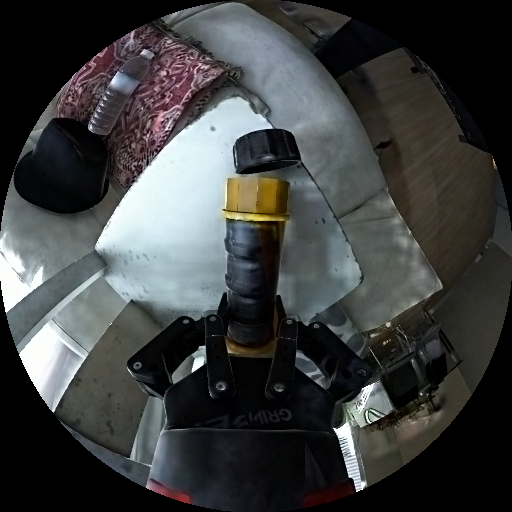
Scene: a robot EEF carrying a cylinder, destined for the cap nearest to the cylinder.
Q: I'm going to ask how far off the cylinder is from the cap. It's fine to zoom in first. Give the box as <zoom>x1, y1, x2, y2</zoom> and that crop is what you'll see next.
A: <zoom>90, 90, 380, 380</zoom>
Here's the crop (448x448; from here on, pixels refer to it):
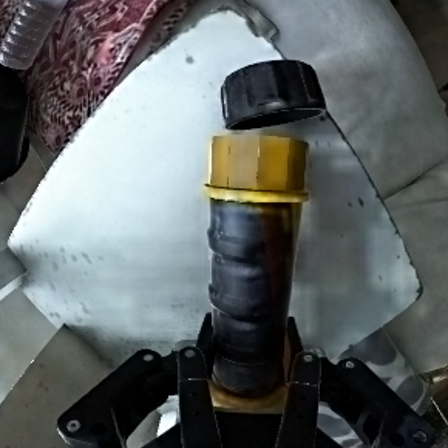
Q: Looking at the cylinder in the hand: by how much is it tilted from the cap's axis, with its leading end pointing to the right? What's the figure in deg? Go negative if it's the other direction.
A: +14
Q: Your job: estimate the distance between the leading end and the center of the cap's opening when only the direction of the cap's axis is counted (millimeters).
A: 10
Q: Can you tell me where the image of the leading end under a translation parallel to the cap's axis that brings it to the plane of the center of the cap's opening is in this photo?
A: [255, 119]
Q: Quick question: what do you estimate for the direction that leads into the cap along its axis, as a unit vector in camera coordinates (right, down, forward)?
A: [-0.20, -0.92, -0.33]
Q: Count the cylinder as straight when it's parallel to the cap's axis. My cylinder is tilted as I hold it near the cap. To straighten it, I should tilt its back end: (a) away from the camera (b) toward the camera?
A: a
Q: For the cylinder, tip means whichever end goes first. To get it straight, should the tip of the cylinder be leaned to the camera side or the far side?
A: Lean it 2° to the camera side.
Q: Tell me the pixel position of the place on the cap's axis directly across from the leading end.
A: [280, 138]
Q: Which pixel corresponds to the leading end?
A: [259, 140]
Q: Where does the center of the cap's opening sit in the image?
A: [276, 119]
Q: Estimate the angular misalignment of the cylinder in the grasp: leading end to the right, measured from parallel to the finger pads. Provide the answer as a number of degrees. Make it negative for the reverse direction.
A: 0
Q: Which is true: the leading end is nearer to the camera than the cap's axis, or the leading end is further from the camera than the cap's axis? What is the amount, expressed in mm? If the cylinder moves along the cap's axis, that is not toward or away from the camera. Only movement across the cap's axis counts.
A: Unclear from this view: probably between 19 mm nearer and 6 mm further. I'd look again from closer, or from another side.
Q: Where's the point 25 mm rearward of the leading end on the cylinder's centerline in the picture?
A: [256, 192]
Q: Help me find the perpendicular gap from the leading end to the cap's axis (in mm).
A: 16
